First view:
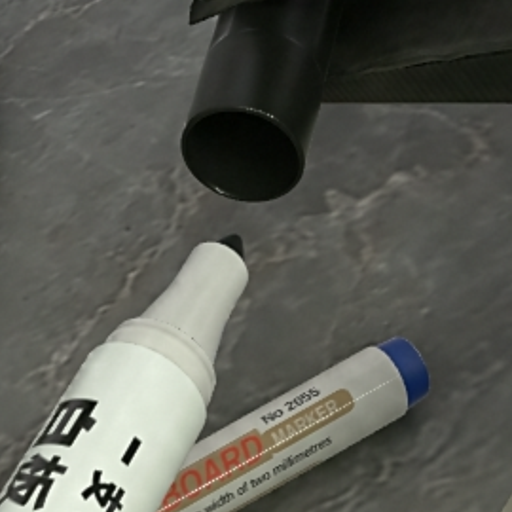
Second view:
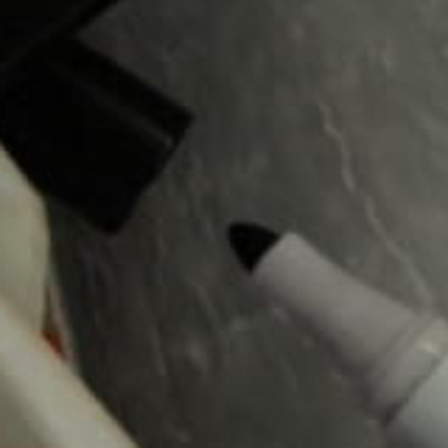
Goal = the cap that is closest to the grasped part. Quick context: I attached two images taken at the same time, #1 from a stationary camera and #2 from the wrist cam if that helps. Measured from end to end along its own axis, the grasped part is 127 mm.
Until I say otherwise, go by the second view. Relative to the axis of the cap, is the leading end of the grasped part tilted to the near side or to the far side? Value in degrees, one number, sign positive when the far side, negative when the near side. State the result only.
13

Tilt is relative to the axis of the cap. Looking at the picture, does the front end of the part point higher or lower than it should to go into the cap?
higher

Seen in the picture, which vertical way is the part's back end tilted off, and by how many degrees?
Down, 6°

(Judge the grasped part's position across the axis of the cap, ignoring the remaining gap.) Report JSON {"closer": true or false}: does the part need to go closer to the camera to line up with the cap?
{"closer": true}

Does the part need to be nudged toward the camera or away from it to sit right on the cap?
Toward it

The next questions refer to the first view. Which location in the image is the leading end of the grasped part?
(237, 237)

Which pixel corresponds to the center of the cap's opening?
(241, 157)

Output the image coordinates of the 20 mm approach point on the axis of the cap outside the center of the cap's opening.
(199, 310)

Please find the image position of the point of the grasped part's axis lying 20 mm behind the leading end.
(161, 366)

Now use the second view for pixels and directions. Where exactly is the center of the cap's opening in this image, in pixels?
(153, 178)

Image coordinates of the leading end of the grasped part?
(230, 225)

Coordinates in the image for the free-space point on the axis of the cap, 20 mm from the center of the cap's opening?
(333, 298)

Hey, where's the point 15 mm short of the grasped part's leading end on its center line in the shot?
(351, 326)

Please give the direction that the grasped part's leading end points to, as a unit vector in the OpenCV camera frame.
[-0.77, -0.63, 0.11]

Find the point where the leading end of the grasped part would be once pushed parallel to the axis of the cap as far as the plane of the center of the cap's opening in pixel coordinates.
(155, 176)

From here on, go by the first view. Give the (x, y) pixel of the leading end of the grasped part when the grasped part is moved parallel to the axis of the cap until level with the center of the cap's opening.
(253, 176)
